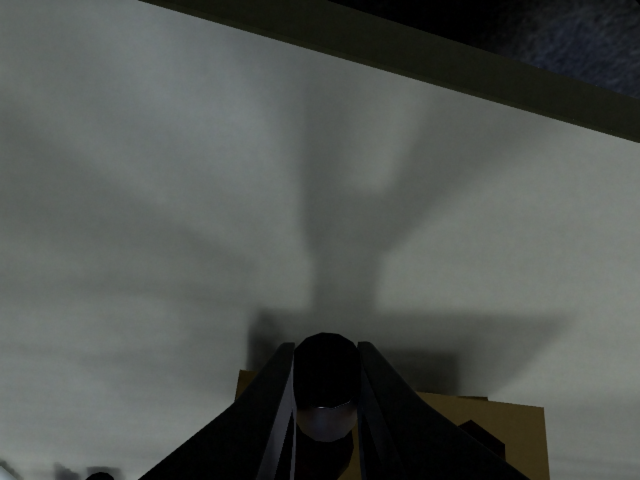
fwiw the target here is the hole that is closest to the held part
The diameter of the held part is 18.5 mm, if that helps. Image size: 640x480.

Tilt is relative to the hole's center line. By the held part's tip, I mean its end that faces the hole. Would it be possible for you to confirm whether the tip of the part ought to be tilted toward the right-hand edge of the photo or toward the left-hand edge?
It ought to be tilted toward the left-hand edge.
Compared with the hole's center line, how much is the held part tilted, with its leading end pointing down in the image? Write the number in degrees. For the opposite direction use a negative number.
2
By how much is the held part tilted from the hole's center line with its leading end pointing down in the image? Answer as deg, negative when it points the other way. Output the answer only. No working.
2
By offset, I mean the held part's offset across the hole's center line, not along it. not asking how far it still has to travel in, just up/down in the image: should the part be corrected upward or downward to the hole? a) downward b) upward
a
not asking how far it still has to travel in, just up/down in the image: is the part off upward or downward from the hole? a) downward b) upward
b
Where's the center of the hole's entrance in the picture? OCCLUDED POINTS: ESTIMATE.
(312, 442)
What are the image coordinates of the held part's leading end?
(326, 407)
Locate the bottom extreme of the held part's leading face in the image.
(326, 443)
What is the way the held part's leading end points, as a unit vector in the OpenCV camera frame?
[0.01, 0.47, 0.88]
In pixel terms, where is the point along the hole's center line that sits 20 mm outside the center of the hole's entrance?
(320, 435)
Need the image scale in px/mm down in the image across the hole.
3.9
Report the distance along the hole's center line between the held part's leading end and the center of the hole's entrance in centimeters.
Can't tell exactly when looking along the axis: about 0.00 to 1.00 cm. A look from the side would settle it.
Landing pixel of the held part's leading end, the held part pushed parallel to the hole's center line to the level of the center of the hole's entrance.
(325, 408)
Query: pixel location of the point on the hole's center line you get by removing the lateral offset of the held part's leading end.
(313, 441)
